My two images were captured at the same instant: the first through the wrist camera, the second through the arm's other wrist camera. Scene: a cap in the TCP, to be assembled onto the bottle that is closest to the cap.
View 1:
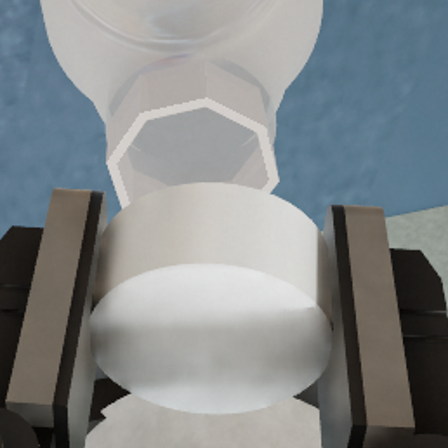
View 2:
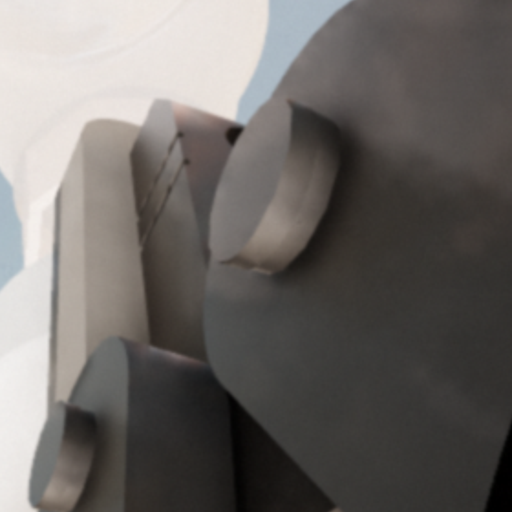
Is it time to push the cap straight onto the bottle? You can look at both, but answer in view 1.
Not yet. Swing the cap's rear end 5° to the right and 10° toward the viewer, pivoting on its leading end. Shift the cap 1.8 mm to the left and 1.9 mm toward the viewer. Then guide it straight on.
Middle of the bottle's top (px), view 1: (193, 172)
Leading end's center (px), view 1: (213, 263)
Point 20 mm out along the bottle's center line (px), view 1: (199, 259)
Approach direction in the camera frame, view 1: [-0.01, -0.57, 0.82]
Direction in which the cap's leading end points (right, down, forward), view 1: [0.07, -0.71, 0.70]
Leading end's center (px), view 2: (132, 376)
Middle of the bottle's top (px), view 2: (133, 244)
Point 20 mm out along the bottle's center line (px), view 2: (159, 375)
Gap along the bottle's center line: 18.7 mm
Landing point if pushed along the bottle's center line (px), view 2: (112, 254)
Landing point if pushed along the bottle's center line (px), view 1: (206, 182)
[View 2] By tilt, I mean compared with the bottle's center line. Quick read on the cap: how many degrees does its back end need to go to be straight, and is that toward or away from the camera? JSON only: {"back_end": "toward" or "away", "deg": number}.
{"back_end": "away", "deg": 9}
